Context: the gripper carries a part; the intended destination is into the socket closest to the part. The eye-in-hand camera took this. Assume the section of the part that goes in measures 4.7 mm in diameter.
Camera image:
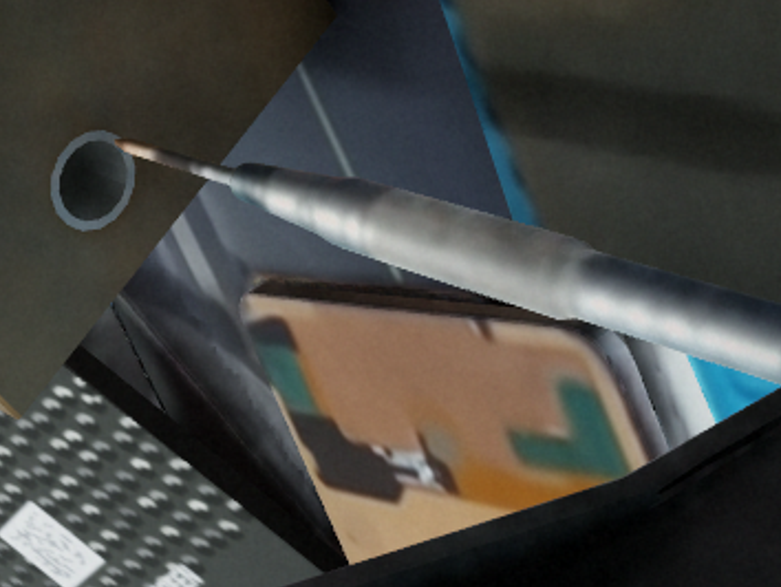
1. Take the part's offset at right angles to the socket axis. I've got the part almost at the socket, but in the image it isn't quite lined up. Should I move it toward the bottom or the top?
bottom
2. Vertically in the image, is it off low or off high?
High
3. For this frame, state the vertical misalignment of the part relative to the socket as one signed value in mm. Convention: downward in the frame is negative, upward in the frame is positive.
+5 mm
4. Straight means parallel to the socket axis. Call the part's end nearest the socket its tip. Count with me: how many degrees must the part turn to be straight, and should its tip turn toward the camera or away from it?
3 degrees, toward the camera.
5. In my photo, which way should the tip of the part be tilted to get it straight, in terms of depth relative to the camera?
Toward the camera
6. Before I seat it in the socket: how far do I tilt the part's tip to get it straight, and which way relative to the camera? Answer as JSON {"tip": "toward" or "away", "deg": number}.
{"tip": "toward", "deg": 3}
